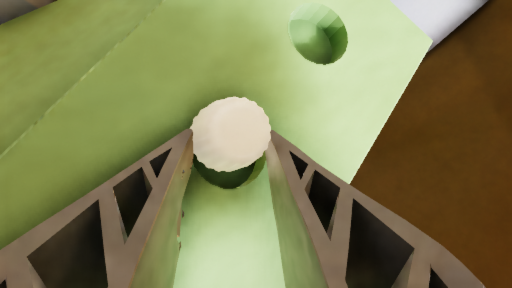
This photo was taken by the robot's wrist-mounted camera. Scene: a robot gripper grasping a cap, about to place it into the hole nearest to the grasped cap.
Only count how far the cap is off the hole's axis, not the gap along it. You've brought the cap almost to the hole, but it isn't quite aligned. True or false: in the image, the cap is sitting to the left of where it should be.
True

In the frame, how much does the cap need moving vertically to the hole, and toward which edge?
2.6 mm, toward the bottom edge

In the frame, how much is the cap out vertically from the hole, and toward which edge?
2.6 mm, toward the top edge

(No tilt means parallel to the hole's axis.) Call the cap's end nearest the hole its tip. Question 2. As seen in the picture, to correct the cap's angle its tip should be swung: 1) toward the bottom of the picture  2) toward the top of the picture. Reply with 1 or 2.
1

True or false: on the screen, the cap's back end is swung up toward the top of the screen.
False
